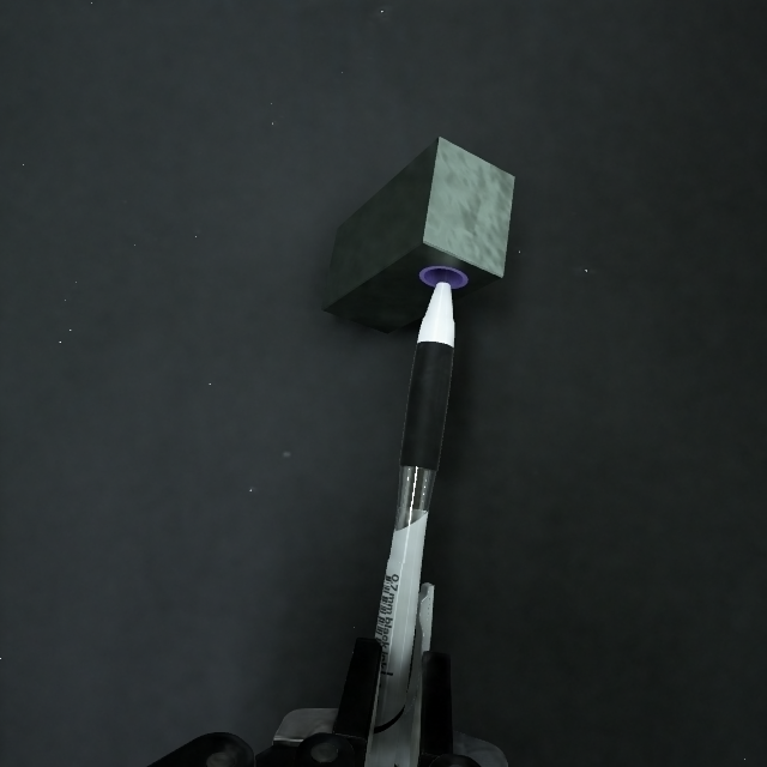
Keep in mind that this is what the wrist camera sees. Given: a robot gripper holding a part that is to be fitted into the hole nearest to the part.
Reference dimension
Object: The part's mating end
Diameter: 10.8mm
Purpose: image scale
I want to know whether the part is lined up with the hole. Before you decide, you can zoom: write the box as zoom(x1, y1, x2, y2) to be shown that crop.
zoom(380, 230, 550, 400)
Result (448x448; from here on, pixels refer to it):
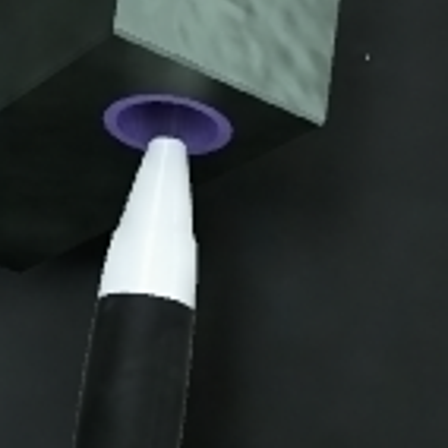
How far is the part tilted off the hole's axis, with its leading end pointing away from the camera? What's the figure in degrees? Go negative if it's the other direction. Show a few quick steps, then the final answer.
If it were straight, the part would be seen about 64° from end-on
It's seen about 69° from end-on
Its back end leans 69 - 64 = 5° away from the camera, so its leading end points toward the camera
=> -5
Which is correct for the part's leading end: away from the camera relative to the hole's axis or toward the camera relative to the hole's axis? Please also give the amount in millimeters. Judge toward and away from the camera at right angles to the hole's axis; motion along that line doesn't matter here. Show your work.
Leading end at (168, 143), hole at (167, 126)
Gap along the axis ≈ 3.2 mm
Pushed straight in, it lands at (171, 117)
Its miss has a component of 9.2 px toward the camera
Scale that way ≈ 4.13 px/mm
Offset = 9.2 / 4.13 = 2.2 mm
=> Toward, 2.2 mm
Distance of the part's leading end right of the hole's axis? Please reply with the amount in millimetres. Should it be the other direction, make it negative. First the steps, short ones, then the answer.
Leading end at (168, 143), hole at (167, 126)
Gap along the axis ≈ 3.2 mm
Pushed straight in, it lands at (171, 117)
Its miss has a component of 3.1 px right
Scale that way ≈ 9.08 px/mm
Offset = 3.1 / 9.08 = 0.3 mm
=> 0.3
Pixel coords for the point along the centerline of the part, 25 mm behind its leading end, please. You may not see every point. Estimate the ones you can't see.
(137, 364)
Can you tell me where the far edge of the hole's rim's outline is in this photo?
(164, 148)
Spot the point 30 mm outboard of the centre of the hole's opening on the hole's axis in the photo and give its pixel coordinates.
(130, 380)
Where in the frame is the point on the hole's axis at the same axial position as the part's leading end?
(163, 151)
